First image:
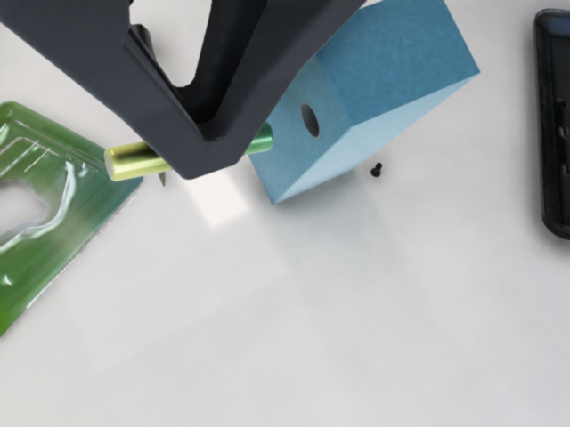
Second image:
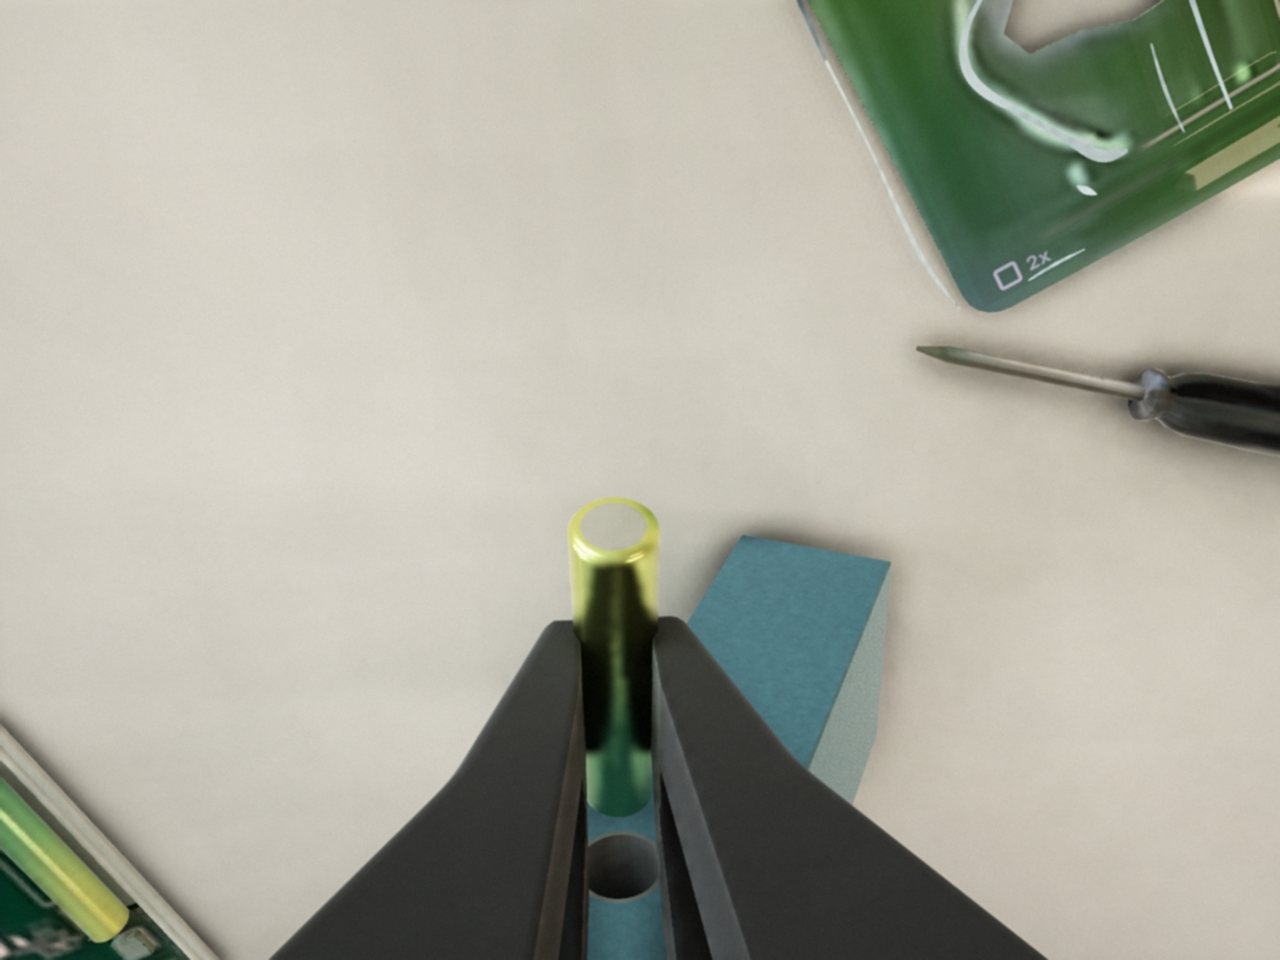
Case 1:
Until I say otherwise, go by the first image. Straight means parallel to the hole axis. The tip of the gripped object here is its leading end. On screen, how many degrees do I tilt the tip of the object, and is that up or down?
10.0°, up

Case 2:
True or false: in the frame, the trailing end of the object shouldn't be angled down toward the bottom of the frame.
False

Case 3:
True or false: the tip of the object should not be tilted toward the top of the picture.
False

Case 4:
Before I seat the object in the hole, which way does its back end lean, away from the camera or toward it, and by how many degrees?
Toward the camera, by 11.1 degrees.

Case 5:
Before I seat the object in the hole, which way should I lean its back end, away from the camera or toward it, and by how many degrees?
Away from the camera, by 11.1 degrees.
